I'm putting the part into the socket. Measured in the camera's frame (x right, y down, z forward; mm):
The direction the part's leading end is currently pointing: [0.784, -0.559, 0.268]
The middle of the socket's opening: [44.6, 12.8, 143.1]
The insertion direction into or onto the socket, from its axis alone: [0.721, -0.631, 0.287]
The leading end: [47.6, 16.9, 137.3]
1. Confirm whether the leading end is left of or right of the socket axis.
Right
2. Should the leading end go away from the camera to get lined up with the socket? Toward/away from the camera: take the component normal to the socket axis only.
Yes
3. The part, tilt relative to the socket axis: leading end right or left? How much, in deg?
Right, 6°
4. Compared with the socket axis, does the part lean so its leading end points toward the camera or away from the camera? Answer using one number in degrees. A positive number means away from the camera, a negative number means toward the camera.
1
